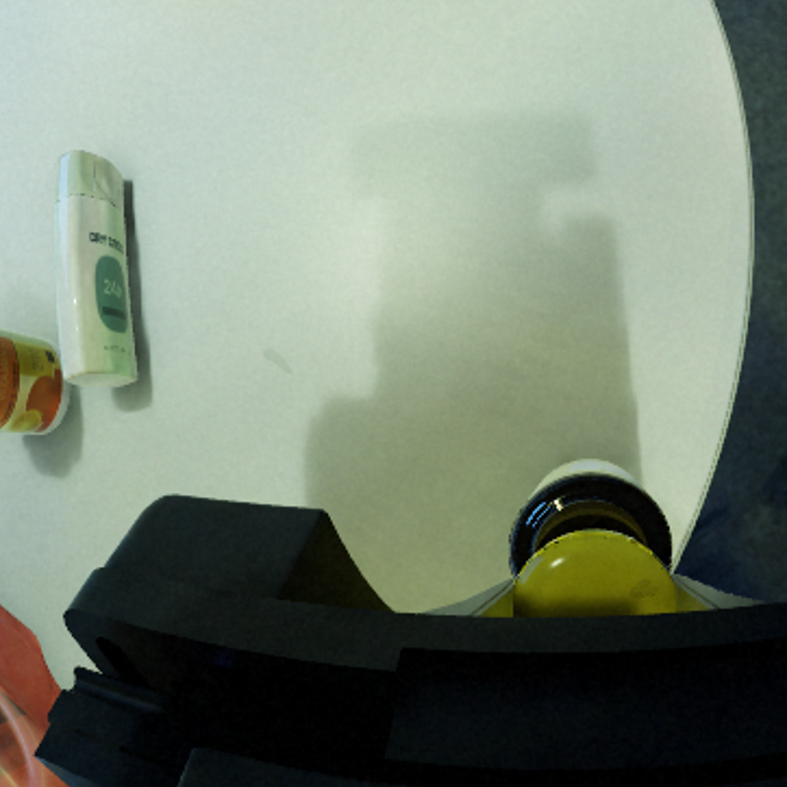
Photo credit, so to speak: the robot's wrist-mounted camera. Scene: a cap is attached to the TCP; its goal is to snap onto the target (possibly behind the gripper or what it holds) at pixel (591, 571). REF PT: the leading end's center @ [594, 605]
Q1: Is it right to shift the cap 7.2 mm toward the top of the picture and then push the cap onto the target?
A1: Not yet. Tilt the cap's tail end 3.5° toward the bottom of the picture, pivoting on its leading end. Then make that move, and push it straight on.

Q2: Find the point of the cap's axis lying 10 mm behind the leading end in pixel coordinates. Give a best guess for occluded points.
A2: [594, 614]

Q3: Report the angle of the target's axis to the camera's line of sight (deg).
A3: 13.3

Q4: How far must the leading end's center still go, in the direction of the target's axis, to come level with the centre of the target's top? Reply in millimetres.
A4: Can't tell exactly from nearly end-on: roughly 0 to 17 mm. A side view would settle it.

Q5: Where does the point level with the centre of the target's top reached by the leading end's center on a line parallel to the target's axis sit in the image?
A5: [593, 597]

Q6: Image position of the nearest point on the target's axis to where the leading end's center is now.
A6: [591, 578]

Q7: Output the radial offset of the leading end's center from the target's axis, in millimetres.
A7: 7.2
